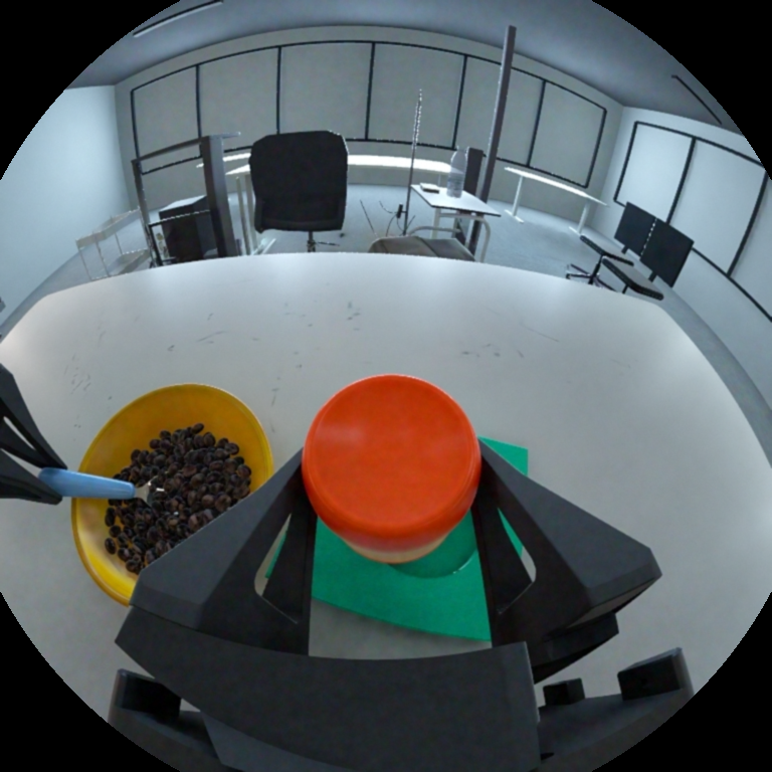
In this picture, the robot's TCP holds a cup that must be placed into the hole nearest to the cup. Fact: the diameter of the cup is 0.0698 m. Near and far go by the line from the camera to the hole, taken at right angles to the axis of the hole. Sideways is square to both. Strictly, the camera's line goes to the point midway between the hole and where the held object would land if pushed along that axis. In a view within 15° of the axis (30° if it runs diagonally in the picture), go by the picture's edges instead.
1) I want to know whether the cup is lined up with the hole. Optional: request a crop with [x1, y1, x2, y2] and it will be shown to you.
[270, 280, 660, 670]
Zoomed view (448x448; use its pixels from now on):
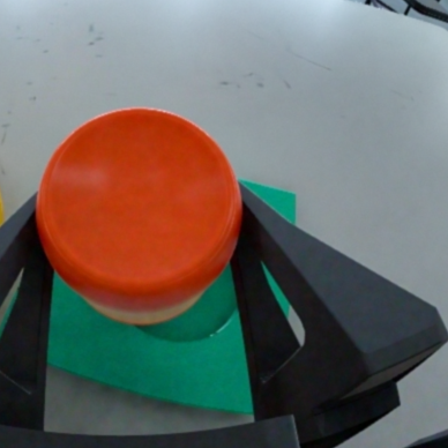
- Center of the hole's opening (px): [181, 273]
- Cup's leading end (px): [141, 252]
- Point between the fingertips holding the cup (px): [138, 198]
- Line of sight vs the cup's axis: 9.8°
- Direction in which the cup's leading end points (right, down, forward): [0.03, 0.52, 0.85]
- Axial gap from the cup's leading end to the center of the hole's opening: 10.0 mm
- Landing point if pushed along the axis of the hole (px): [139, 259]
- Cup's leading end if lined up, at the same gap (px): [185, 266]
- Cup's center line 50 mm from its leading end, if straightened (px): [155, 201]

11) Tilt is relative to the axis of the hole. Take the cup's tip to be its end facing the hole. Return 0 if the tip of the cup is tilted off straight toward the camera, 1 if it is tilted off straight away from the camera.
1

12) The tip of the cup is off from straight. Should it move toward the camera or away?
toward

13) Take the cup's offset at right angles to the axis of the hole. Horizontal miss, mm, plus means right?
-21.8 mm

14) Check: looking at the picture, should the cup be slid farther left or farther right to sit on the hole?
Farther right
